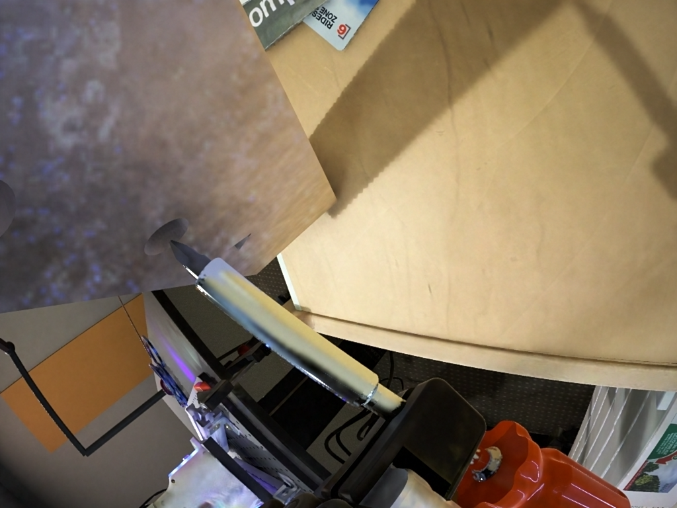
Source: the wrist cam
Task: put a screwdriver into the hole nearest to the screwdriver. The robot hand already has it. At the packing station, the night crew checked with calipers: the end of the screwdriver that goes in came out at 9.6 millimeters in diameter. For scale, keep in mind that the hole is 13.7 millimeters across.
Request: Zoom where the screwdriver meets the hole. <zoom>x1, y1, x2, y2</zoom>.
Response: <zoom>140, 190, 300, 350</zoom>
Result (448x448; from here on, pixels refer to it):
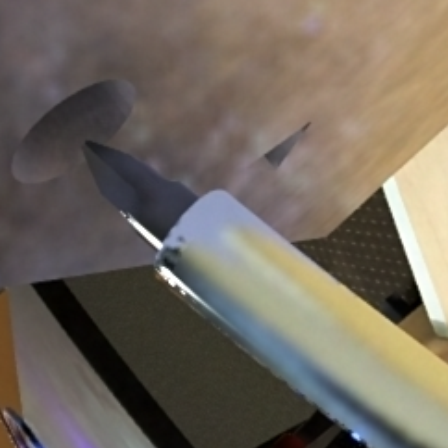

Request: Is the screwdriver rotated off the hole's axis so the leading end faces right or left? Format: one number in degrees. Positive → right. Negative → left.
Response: -12.1

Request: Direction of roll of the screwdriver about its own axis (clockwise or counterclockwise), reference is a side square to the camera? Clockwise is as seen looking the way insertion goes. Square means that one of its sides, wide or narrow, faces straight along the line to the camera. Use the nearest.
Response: counterclockwise
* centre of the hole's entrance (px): x=74, y=132
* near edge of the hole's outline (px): x=55, y=105
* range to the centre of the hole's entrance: 8.7 cm
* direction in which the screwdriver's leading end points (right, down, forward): [-0.80, -0.60, 0.00]
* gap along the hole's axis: 1.6 mm
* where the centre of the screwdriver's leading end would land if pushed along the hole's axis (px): x=75, y=130
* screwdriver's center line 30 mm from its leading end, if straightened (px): x=294, y=413
